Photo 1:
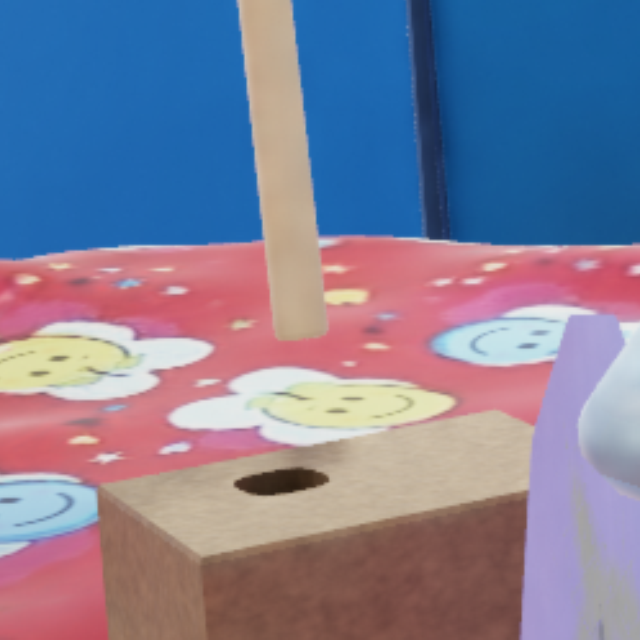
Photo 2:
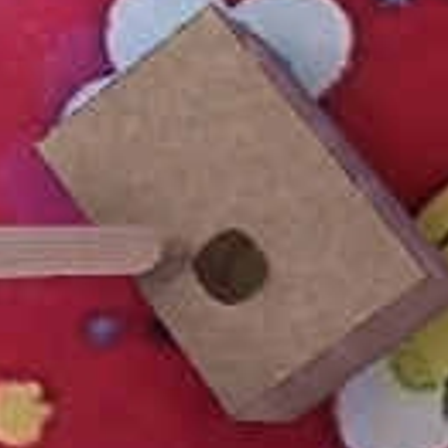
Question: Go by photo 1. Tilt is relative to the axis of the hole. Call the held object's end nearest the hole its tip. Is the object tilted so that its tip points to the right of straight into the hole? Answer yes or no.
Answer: yes
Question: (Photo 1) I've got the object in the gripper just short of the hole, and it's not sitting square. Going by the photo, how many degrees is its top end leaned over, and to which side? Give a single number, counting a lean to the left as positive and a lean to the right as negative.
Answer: 2°
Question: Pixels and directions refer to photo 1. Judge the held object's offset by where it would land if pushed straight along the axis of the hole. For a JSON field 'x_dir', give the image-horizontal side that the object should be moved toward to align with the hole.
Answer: left
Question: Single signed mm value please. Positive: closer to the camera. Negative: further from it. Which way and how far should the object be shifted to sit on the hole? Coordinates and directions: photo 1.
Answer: 6.2
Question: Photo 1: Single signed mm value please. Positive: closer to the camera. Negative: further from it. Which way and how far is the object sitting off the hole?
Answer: -6.2
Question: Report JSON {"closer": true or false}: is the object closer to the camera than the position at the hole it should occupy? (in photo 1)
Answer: {"closer": false}
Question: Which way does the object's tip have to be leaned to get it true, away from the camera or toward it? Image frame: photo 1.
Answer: Away
